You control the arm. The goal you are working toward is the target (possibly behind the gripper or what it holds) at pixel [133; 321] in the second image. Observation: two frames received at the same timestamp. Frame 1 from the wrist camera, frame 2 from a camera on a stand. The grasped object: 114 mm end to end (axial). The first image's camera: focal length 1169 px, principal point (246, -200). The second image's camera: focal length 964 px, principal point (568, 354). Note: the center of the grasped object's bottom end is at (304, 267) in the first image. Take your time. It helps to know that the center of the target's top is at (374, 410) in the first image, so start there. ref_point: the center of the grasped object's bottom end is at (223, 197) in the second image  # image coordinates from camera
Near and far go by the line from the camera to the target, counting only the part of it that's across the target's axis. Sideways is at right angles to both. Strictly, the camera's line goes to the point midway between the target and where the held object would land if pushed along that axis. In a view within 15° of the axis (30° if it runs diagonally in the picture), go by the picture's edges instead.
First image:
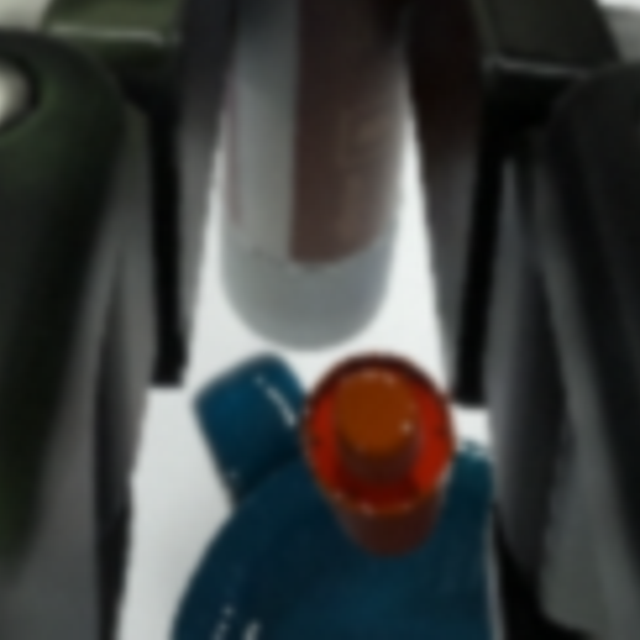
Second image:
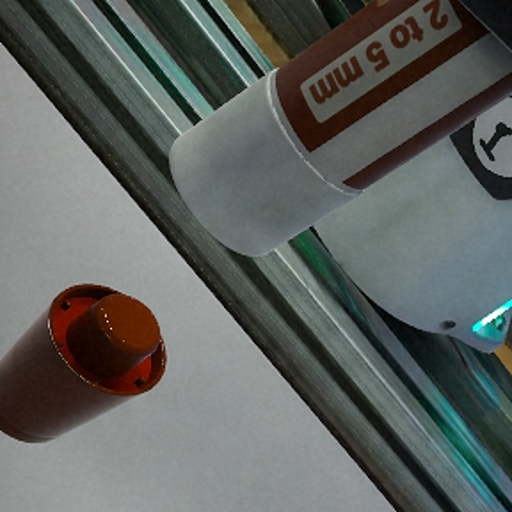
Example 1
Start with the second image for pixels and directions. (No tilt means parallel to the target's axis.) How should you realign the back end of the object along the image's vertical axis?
Tilt it up
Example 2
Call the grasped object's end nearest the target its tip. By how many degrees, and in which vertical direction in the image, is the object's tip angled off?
4° up
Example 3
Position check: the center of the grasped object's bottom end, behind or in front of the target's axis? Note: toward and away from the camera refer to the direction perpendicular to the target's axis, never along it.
In front
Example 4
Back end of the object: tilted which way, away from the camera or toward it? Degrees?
Away from the camera, 6°
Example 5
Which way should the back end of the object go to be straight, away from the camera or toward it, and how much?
Toward the camera, 6 degrees.
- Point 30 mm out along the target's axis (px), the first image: (357, 287)
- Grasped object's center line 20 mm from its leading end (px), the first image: (310, 162)
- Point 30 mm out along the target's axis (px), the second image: (267, 217)
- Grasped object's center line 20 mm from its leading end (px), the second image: (342, 117)
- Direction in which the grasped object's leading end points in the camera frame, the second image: [-0.84, 0.45, 0.30]
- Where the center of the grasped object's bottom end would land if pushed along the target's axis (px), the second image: (93, 302)
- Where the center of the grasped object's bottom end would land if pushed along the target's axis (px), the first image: (328, 387)
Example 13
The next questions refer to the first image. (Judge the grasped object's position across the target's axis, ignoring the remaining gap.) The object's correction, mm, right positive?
5.1 mm
